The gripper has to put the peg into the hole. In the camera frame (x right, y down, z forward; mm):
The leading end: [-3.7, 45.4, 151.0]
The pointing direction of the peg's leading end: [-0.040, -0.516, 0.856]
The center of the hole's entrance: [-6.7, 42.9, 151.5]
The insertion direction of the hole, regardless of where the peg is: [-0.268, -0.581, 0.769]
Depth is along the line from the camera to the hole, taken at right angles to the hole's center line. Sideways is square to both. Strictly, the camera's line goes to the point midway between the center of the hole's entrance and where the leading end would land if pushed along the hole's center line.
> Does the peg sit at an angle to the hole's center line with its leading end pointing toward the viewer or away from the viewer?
Away
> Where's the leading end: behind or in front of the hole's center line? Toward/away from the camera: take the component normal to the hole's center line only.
Behind
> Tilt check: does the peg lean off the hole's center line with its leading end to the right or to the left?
Right
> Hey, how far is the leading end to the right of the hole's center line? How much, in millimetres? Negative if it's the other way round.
2
